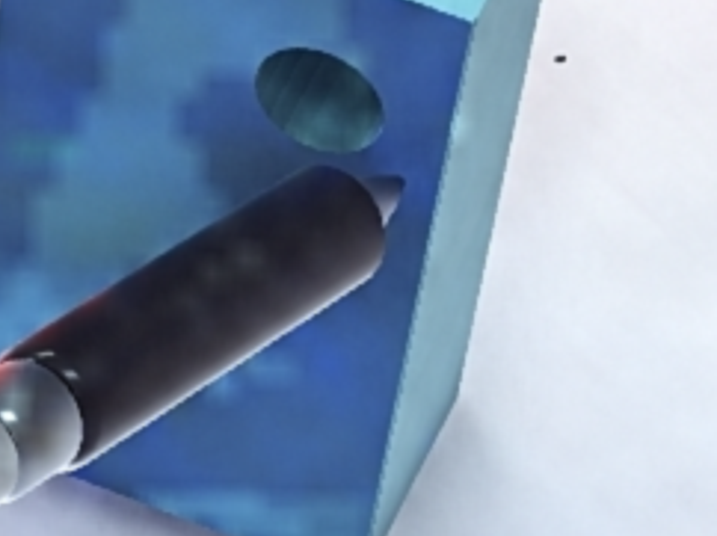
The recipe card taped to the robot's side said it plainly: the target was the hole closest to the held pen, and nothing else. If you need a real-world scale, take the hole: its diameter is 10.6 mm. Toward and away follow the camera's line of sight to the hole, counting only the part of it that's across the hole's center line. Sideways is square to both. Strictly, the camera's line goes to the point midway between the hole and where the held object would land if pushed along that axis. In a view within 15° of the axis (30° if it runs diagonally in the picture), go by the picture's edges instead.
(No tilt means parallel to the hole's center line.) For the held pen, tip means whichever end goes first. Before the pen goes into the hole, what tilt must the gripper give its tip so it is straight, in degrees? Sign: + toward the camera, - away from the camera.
+15°
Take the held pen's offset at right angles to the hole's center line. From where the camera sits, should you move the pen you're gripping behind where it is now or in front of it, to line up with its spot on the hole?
In front
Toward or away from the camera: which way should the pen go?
Toward the camera
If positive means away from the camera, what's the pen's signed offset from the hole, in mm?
+3 mm
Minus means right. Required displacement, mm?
8 mm
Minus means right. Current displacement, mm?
-8 mm
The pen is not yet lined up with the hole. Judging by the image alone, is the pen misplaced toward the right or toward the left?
Toward the right
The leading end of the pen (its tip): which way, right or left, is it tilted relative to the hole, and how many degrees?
Right, 17°
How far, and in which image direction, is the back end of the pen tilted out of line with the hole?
17° to the left
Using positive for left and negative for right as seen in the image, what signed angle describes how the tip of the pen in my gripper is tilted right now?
-17°
